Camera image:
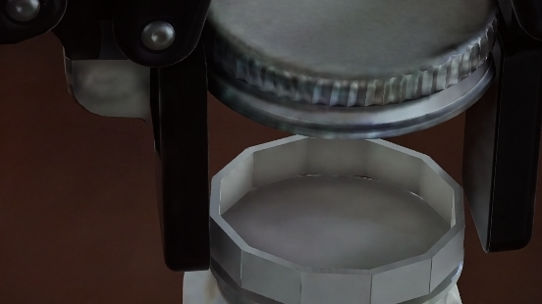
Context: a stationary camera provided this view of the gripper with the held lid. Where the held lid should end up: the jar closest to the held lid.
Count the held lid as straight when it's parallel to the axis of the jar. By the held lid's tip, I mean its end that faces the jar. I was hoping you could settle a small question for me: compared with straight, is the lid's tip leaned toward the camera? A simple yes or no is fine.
No
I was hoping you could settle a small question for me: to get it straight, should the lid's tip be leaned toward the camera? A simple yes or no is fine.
Yes
